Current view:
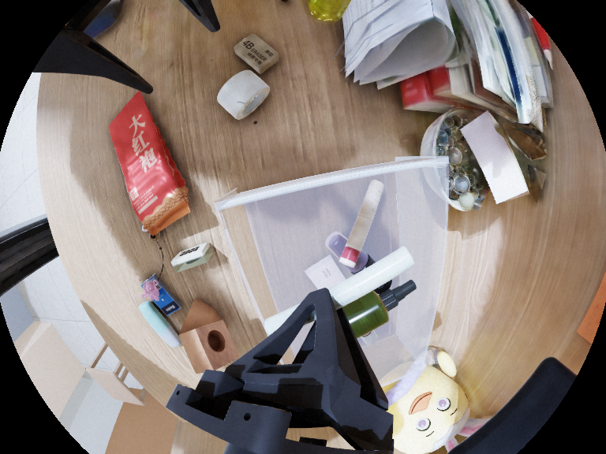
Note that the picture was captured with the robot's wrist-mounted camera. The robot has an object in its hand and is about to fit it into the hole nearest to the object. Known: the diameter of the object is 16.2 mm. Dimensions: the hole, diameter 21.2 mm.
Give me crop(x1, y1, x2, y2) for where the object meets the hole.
crop(180, 270, 300, 390)
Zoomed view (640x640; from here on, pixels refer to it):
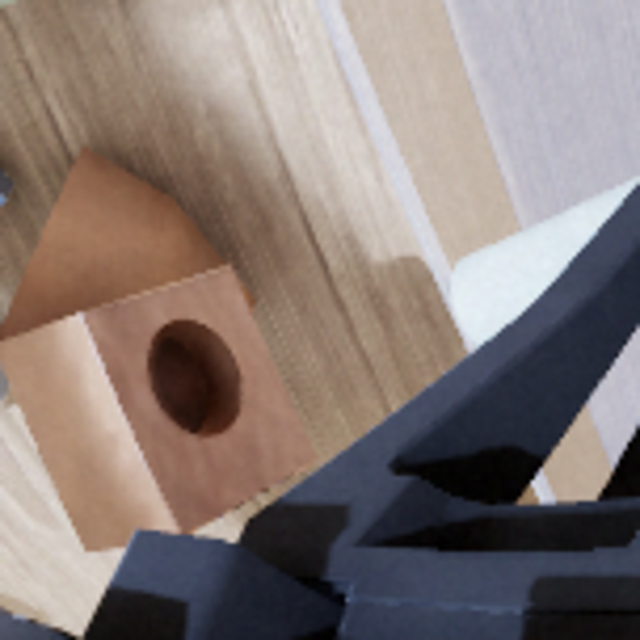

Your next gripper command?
Swing the object's back end 3° down in the image, pivoting on its leading end. Move the object 3.9 mm up in the image. Then slide it straight in.

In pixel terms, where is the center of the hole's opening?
[196, 377]

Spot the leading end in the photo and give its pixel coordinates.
[486, 308]

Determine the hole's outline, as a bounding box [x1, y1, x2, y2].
[147, 318, 243, 436]

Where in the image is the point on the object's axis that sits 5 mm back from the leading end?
[514, 297]

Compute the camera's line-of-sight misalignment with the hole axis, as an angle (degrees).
42°

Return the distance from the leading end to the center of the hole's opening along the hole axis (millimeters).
62.6 mm

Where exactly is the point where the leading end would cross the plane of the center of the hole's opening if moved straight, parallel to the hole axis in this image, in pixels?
[205, 398]
